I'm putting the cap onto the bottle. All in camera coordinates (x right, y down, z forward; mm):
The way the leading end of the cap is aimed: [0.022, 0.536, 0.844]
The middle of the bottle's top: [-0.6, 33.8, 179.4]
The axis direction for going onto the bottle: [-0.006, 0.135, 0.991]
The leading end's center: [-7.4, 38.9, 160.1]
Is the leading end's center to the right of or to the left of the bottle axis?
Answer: Left
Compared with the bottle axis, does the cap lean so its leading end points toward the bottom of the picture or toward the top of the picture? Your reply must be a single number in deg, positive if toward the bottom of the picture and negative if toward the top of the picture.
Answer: +25
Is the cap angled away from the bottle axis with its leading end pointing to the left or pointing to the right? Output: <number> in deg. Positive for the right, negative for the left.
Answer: +2
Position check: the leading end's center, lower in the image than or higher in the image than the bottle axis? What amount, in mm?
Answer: Lower, 8 mm
